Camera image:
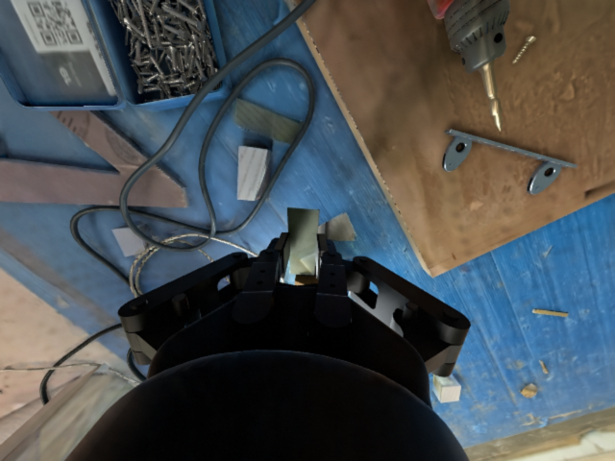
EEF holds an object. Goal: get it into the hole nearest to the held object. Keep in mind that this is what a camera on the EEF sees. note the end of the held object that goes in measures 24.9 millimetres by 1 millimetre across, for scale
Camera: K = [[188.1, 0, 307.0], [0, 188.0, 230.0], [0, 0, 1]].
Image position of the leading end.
(302, 274)

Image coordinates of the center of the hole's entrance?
(313, 275)

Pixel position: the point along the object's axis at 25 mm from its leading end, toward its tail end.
(302, 254)

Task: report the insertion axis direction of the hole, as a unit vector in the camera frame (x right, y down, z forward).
[-0.02, 0.94, 0.33]

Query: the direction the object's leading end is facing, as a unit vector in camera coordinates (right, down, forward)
[-0.03, 0.85, 0.52]

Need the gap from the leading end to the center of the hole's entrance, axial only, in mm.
2

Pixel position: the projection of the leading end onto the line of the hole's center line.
(313, 273)

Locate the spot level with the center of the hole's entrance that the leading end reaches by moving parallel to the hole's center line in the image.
(302, 276)

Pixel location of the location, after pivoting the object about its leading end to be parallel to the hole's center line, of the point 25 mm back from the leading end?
(302, 251)

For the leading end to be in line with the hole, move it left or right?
right

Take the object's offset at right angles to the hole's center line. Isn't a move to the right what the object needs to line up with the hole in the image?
Yes

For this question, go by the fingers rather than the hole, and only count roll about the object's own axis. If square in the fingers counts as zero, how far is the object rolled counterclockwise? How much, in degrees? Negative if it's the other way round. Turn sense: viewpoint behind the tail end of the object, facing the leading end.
-2

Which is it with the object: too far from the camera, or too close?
Too close to the camera, 3 mm.

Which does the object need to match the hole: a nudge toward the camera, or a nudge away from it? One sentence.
It needs a nudge away from the camera.

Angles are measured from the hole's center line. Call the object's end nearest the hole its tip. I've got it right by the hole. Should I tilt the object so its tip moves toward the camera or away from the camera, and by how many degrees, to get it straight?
Tip toward the camera, 12°

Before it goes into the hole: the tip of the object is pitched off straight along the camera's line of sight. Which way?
Away from the lens
